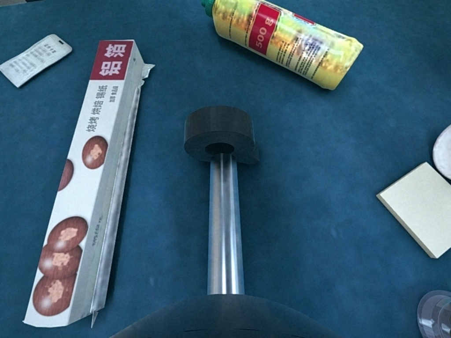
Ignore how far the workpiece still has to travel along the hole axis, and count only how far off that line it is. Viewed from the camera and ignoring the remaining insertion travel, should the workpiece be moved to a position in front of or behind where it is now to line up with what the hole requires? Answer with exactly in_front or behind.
in_front
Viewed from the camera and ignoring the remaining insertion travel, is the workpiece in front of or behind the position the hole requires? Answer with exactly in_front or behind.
behind
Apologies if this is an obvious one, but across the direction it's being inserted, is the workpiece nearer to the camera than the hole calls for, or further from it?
further
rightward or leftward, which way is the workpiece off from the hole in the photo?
rightward
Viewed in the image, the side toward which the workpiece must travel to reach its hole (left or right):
Left
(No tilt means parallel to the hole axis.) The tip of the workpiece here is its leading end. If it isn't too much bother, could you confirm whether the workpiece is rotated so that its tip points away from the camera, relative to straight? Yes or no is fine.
Yes
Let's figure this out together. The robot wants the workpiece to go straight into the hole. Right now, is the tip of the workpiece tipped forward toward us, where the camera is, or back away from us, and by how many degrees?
Back away from us, 13 degrees.
